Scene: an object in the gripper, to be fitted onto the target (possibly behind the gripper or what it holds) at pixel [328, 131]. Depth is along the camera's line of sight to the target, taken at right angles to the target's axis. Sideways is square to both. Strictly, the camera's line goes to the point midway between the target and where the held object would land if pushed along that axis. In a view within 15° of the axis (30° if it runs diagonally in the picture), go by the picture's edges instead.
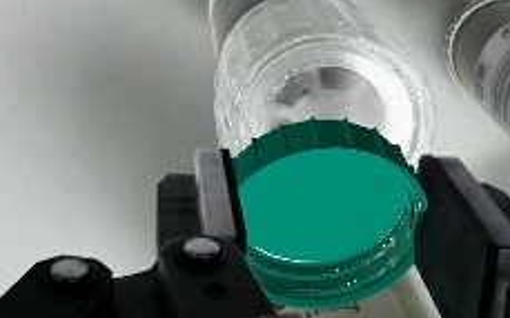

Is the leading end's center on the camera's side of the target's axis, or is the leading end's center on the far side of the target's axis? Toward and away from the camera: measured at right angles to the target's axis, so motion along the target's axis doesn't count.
Far side

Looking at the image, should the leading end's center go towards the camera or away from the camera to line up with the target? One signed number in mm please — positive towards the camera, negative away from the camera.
6
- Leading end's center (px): [314, 192]
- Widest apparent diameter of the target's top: 178 px
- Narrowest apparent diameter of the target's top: 162 px
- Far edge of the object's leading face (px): [345, 259]
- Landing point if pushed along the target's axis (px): [305, 166]

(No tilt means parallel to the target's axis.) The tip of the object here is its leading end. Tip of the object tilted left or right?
Right

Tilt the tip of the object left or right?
Left
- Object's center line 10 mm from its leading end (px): [321, 227]
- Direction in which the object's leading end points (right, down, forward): [0.02, -0.52, 0.86]

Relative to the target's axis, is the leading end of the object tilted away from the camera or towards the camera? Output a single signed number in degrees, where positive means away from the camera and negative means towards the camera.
-14
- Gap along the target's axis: 13 mm

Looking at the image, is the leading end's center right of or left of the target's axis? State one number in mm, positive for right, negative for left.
-7
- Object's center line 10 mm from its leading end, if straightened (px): [322, 215]
